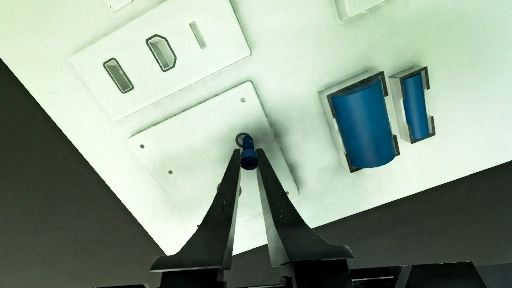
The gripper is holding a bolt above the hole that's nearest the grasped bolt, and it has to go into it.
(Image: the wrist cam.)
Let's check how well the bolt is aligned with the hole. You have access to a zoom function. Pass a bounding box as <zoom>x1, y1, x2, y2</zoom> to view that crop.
<zoom>190, 100, 290, 200</zoom>
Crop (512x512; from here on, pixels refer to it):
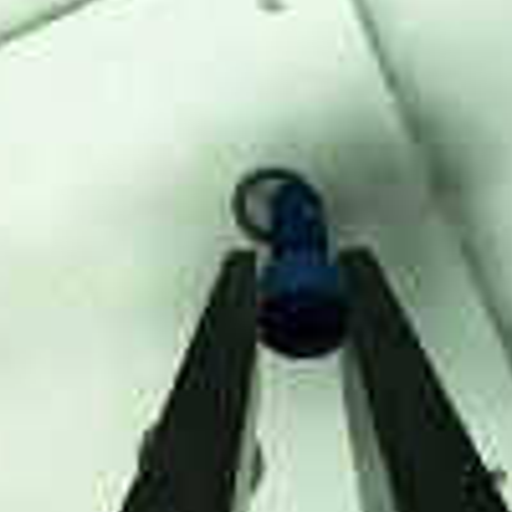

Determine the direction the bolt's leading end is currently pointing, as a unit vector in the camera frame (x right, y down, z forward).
[-0.07, -0.56, 0.82]

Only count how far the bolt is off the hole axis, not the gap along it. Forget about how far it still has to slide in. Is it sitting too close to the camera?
Yes

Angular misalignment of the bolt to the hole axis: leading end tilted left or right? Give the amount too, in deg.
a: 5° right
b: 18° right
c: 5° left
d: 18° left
c

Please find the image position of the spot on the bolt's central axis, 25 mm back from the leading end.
(301, 305)

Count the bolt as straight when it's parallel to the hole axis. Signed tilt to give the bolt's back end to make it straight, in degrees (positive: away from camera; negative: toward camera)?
-13°

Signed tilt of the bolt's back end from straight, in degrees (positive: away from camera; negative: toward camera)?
+13°

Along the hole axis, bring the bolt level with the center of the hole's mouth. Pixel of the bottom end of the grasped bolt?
(295, 199)

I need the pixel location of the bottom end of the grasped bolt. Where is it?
(295, 203)

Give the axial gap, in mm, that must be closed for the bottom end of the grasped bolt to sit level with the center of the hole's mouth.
2.0 mm

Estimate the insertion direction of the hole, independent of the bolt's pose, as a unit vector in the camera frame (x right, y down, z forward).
[-0.01, -0.36, 0.93]

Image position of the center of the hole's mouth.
(273, 206)

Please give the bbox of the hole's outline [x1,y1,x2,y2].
[245, 179, 301, 232]

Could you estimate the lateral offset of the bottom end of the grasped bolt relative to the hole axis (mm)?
3.6 mm
